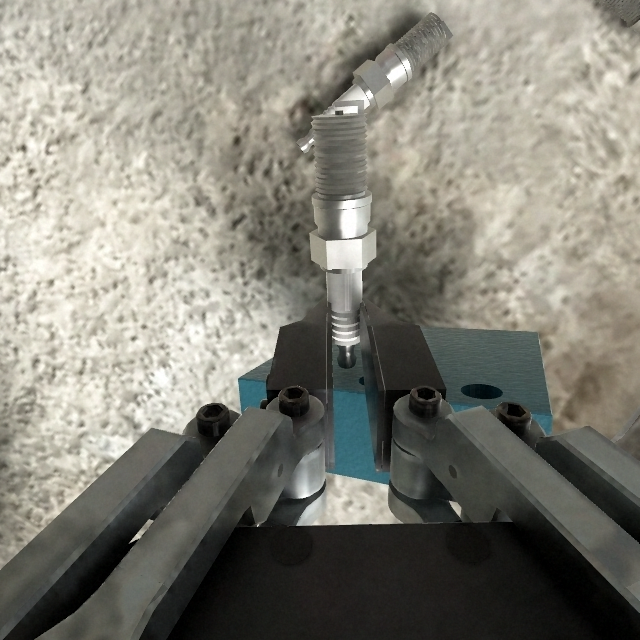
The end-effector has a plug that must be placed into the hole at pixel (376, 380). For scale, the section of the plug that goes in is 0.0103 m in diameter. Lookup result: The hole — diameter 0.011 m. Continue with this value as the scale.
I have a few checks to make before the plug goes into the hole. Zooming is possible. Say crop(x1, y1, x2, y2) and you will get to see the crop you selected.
crop(280, 260, 440, 420)
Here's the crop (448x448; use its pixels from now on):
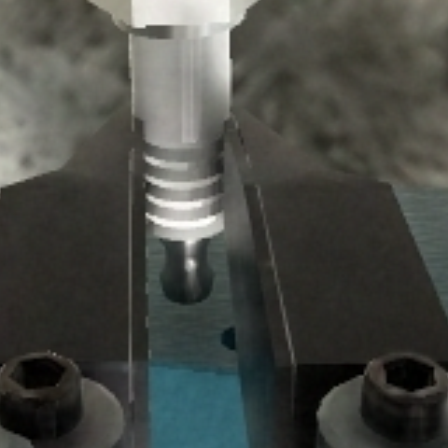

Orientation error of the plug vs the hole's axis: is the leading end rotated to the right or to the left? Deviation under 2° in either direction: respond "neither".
neither

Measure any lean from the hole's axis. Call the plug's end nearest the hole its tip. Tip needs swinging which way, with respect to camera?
Toward the camera.
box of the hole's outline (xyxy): [219, 320, 321, 356]

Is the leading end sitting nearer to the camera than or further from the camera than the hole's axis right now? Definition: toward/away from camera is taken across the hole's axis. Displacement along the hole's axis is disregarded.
further

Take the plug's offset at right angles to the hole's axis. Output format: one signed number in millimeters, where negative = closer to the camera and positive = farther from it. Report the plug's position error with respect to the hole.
7
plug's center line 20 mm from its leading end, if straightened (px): [179, 120]
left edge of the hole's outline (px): [219, 338]
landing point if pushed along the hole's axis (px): [188, 316]
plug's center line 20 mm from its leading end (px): [182, 136]
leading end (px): [187, 290]
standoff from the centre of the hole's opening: 3 mm
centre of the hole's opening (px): [270, 337]
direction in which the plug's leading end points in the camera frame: [0.06, 0.88, 0.47]
